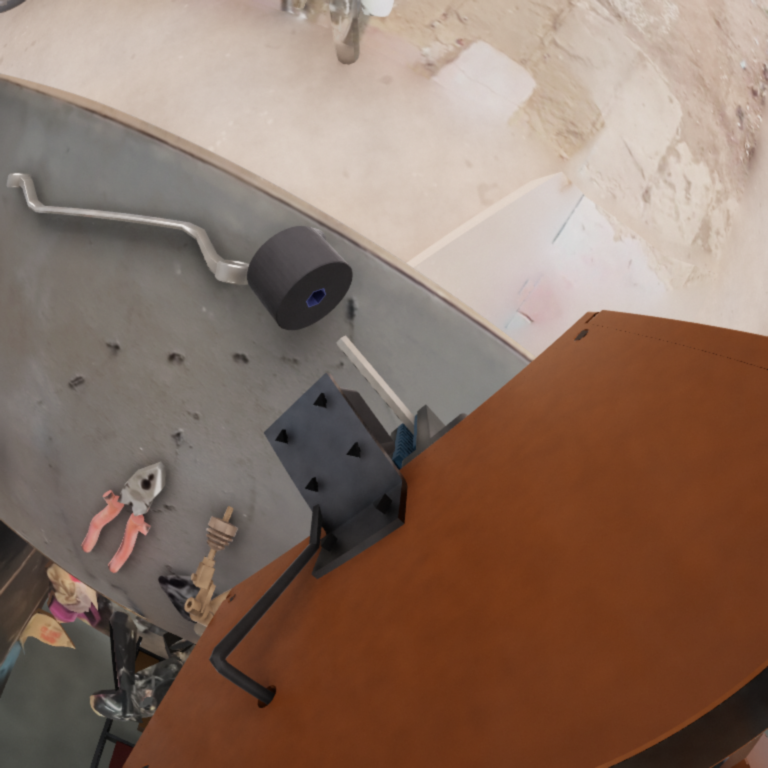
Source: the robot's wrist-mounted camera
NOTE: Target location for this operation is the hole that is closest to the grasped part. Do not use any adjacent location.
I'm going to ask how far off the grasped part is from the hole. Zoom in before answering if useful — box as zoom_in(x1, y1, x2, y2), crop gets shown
zoom_in(250, 260, 400, 410)
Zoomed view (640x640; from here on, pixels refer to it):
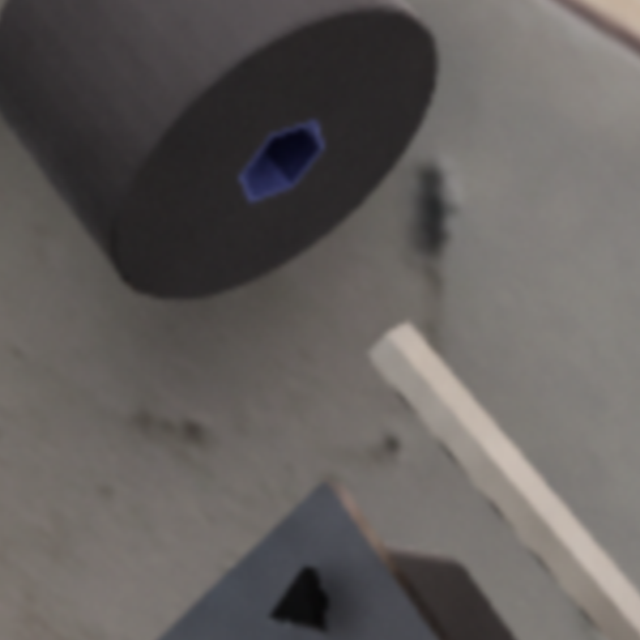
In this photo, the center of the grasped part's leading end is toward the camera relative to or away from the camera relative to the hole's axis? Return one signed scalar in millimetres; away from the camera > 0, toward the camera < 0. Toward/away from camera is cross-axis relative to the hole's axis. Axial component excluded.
3.4
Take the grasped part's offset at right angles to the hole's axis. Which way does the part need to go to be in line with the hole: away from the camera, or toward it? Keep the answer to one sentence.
It needs to go toward the camera.
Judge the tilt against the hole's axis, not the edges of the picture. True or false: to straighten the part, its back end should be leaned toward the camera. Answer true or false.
true
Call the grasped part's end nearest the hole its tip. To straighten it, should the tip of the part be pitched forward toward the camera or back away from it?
The tip should be pitched back away from the camera.
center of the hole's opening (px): (282, 161)
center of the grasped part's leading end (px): (387, 340)
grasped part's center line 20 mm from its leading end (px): (494, 465)
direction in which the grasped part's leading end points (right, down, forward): [-0.65, -0.76, 0.06]
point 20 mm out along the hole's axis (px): (375, 271)
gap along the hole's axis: 26.5 mm
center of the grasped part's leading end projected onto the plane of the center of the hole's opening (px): (264, 193)
